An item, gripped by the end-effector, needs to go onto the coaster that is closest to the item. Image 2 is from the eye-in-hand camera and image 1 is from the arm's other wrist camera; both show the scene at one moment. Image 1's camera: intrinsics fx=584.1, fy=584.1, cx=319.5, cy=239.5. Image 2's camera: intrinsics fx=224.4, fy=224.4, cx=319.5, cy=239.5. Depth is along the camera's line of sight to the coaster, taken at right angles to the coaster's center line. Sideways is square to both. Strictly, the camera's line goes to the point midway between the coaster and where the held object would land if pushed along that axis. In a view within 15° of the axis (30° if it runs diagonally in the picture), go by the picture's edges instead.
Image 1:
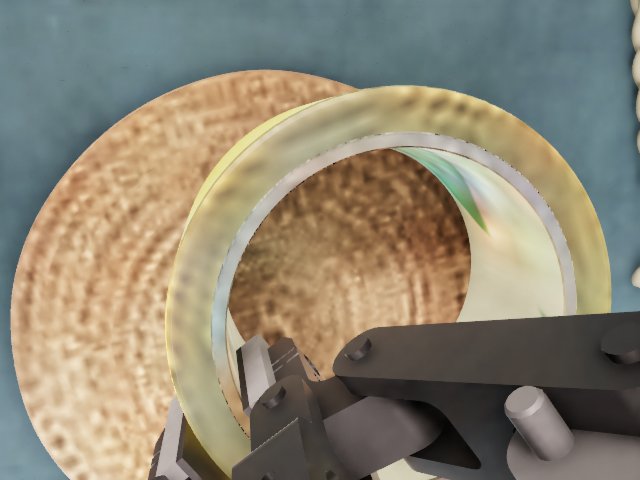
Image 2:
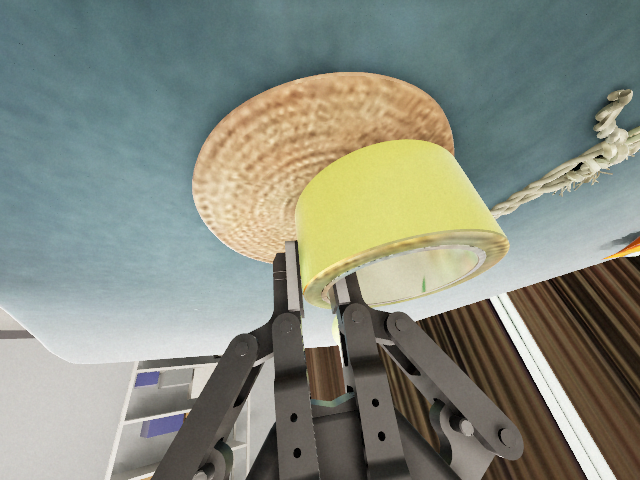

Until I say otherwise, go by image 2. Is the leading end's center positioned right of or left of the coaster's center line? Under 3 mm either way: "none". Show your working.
Leading end at (373,209), coaster at (329,213)
Gap along the axis ≈ 2.8 mm
Pushed straight on, it lands at (372,206)
Its miss has a component of 42.8 px right
Scale that way ≈ 1.57 px/mm
Offset = 42.8 / 1.57 = 27.3 mm
Final answer: Right

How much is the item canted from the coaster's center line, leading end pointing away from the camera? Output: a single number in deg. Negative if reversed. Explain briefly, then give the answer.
If it were straight, the item would be seen about 55° from end-on
It's seen about 56° from end-on
Its tail end leans 56 - 55 = 1° farther from the camera, so its leading end points closer to the camera
Final answer: -1
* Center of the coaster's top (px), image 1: (285,334)
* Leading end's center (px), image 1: (351,271)
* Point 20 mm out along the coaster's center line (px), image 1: (292,358)
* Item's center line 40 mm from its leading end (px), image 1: (390,312)
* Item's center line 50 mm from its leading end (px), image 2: (397,284)
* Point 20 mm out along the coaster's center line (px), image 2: (335,239)
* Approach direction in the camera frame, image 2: [-0.14, -0.84, 0.52]
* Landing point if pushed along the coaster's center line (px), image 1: (349,269)

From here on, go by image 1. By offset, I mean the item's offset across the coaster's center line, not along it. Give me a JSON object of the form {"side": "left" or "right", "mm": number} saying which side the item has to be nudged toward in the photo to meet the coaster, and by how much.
{"side": "left", "mm": 26.6}

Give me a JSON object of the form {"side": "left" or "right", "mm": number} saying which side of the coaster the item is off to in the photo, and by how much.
{"side": "right", "mm": 26.6}

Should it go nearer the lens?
No

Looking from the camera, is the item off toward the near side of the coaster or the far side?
Near side
